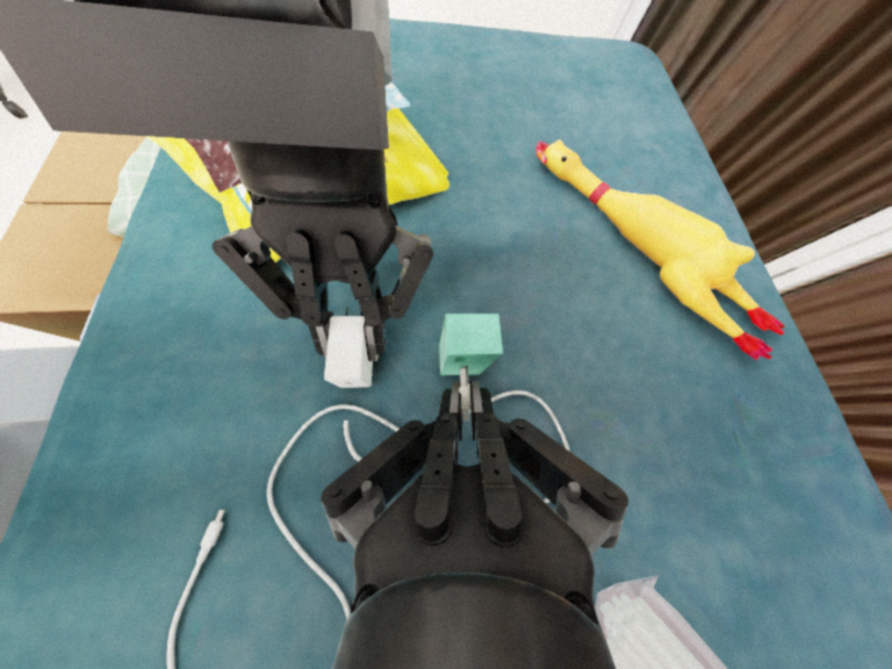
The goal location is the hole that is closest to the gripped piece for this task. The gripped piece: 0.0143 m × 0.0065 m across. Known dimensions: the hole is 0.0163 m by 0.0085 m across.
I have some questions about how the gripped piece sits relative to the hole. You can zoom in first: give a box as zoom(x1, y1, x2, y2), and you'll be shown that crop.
zoom(420, 340, 540, 460)
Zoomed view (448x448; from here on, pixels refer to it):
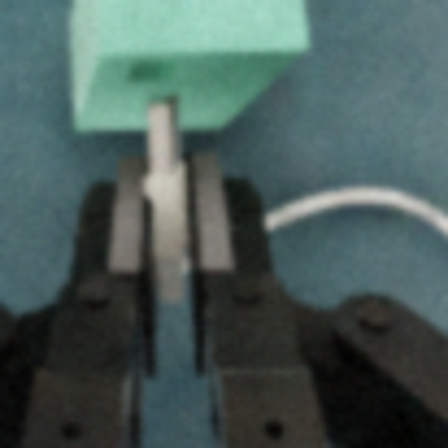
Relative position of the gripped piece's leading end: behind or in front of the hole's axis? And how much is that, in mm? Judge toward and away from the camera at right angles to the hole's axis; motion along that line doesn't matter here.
Unclear from this view: probably between 8.0 mm in front and 7.0 mm behind. I'd look again from closer, or from another side.
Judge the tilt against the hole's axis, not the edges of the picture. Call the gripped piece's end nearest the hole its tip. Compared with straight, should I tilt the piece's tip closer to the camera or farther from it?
Farther from the camera.
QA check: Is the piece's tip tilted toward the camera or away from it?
The tip is tilted 20° toward the camera.
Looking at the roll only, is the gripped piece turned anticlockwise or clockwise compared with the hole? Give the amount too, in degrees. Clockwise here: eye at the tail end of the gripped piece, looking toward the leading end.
17° anticlockwise
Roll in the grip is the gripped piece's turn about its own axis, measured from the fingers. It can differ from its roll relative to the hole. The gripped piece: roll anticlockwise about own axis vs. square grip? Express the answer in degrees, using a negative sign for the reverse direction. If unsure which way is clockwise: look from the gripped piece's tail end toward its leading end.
+7
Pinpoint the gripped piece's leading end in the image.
(163, 101)
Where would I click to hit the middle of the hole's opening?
(152, 71)
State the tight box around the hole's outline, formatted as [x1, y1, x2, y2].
[125, 60, 181, 82]
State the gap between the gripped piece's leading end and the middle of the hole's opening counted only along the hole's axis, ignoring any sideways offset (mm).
6.2
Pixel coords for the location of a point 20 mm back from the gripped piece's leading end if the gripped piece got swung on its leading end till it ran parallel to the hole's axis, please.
(170, 212)
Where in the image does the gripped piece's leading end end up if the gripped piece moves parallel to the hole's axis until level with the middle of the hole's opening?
(161, 68)
